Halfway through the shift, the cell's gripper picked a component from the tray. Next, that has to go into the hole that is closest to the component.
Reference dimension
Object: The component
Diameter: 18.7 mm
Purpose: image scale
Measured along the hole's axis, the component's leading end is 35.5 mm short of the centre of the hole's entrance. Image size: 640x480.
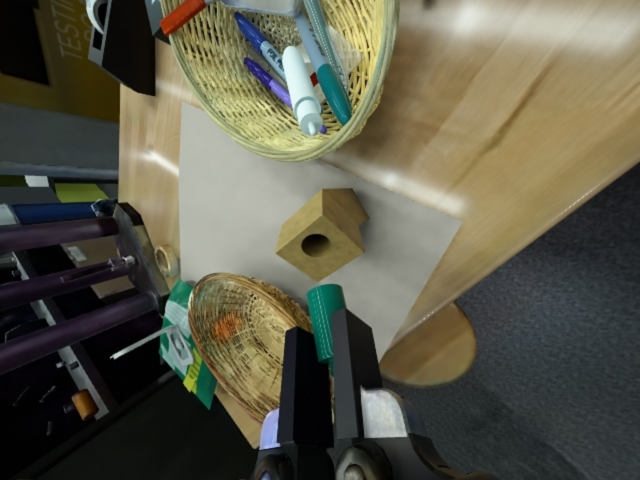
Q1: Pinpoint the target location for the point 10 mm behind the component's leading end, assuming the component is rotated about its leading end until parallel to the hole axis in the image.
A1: (325, 309)

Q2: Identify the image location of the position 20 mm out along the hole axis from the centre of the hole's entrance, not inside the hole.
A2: (315, 268)

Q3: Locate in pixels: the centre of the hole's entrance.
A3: (316, 246)

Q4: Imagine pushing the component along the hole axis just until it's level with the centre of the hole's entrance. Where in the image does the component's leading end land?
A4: (323, 247)

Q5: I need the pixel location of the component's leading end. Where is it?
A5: (324, 292)

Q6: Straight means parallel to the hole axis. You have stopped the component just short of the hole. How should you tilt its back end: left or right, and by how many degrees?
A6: Left, 10°

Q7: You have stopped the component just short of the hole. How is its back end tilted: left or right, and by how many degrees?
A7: Right, 10°

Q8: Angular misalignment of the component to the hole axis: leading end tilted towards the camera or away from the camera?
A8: Towards

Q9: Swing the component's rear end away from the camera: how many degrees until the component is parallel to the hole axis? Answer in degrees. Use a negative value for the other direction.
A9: -13
